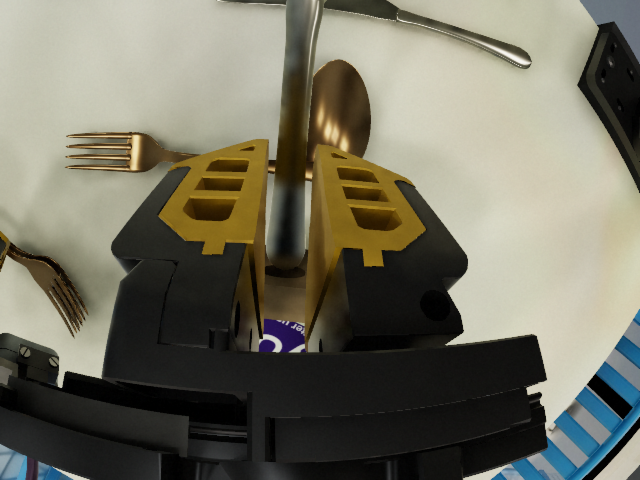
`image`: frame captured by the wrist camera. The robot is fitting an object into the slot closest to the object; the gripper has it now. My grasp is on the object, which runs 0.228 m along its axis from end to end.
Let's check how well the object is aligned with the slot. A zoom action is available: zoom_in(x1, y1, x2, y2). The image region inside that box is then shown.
zoom_in(200, 120, 360, 280)
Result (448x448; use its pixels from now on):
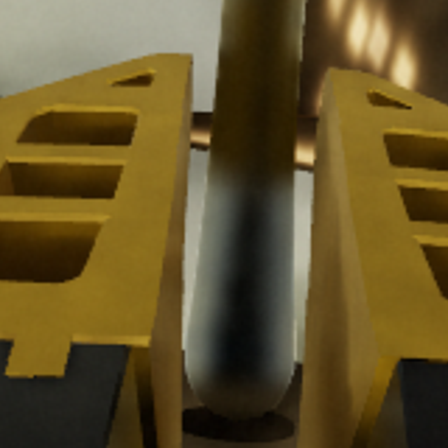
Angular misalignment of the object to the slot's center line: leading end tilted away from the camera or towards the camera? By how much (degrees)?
2° away
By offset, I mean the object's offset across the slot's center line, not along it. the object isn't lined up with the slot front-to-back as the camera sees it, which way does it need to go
forward, toward the camera
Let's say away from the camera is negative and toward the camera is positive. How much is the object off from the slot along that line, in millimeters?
-1.8 mm
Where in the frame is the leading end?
[236, 411]
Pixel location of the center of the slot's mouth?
[235, 424]
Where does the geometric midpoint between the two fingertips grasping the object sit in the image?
[255, 105]
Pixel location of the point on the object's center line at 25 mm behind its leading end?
[244, 299]
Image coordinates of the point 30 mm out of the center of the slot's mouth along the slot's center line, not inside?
[245, 282]
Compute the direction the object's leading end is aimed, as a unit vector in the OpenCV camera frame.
[-0.12, 0.71, 0.70]
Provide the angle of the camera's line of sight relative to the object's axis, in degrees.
40
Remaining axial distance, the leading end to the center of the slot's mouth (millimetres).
1.0 mm
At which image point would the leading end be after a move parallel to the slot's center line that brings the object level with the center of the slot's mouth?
[236, 415]
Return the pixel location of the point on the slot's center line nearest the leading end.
[235, 420]
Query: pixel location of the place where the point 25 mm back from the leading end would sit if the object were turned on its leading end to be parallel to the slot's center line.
[244, 295]
